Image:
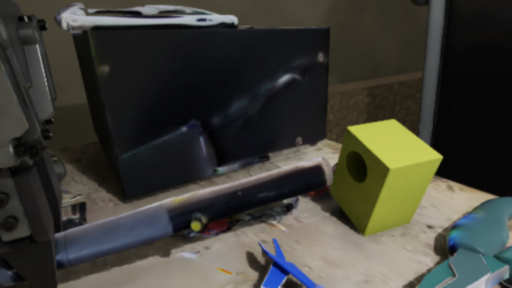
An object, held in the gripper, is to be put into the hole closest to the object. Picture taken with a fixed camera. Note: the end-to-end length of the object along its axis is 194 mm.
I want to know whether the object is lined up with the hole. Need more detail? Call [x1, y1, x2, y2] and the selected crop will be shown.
[190, 78, 400, 288]
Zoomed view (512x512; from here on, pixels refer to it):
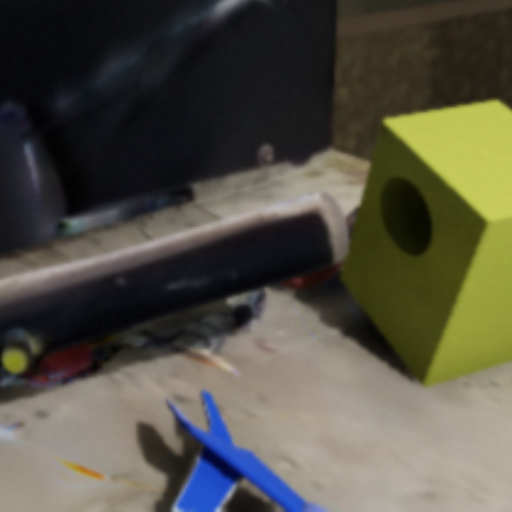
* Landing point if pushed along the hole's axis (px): [395, 212]
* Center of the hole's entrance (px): [405, 216]
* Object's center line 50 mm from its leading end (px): [139, 283]
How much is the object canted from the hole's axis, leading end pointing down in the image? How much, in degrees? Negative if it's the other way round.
-4
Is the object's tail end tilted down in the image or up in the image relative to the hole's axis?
Down
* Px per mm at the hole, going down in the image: 4.1
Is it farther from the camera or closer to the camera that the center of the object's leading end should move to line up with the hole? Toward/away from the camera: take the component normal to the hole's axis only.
Closer
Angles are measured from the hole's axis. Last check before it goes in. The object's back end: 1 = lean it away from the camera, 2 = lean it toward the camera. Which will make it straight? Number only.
2
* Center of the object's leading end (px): [331, 226]
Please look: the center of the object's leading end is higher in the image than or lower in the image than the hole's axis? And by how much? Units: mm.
Higher, 1 mm
